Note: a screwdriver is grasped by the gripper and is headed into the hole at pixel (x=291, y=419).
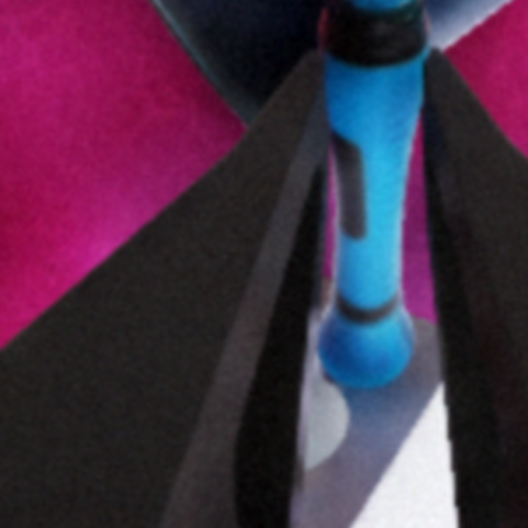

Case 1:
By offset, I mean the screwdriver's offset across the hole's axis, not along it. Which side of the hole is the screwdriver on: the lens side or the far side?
the far side
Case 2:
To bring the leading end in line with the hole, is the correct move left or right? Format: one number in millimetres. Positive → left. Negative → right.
12.2
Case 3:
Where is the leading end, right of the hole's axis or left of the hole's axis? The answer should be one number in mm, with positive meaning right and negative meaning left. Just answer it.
12.2
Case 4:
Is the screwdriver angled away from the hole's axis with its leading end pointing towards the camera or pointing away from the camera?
away
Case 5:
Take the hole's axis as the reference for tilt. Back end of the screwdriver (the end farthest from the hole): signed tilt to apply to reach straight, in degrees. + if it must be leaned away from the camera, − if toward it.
16°
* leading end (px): (365, 341)
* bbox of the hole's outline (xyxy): [233, 373, 347, 472]
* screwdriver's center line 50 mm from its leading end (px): (372, 105)
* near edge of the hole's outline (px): (287, 472)
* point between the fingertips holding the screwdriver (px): (375, 78)
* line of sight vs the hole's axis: 49 deg
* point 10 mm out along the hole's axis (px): (293, 357)
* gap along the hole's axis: 4.4 mm
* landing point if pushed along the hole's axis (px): (364, 366)
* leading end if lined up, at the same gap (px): (292, 392)
